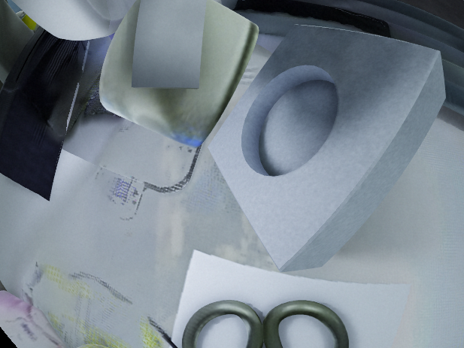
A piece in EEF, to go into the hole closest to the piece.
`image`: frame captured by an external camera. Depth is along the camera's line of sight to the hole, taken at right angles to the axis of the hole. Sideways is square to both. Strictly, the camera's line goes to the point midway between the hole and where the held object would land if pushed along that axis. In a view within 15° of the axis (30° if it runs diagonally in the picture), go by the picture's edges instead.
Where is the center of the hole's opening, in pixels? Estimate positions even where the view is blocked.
[283, 115]
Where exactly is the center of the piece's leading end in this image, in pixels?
[223, 85]
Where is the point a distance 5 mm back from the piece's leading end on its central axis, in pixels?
[208, 78]
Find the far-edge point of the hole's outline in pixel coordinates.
[255, 97]
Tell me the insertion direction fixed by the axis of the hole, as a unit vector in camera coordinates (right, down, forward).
[0.70, 0.39, 0.60]
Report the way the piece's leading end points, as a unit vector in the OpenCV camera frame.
[0.84, 0.39, 0.37]
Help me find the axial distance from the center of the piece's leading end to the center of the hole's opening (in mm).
26.8 mm
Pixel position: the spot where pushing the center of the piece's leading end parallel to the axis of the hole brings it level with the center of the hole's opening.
[278, 122]
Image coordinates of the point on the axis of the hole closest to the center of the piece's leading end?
[228, 77]
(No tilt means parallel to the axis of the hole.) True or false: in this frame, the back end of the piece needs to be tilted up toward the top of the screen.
True
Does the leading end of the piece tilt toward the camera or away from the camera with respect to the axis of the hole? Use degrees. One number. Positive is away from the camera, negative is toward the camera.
-14.2
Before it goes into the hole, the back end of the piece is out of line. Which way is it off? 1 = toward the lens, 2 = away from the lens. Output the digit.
2
